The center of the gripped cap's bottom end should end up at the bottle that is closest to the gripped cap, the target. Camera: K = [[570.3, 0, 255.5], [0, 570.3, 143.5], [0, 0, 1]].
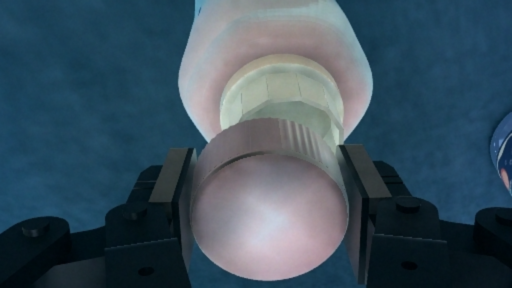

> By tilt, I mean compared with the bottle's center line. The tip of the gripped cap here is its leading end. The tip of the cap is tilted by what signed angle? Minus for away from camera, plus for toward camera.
-6°
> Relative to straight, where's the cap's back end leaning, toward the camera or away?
It's leaning toward the camera.
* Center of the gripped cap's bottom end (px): (266,182)
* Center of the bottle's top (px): (286,146)
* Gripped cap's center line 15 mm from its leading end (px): (268,215)
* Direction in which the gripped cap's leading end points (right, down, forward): [-0.02, -0.48, 0.88]
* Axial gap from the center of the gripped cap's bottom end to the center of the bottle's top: 15.2 mm
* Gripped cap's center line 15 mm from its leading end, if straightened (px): (270,220)
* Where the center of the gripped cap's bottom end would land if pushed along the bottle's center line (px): (263,150)
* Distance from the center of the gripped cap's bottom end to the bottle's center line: 7.1 mm
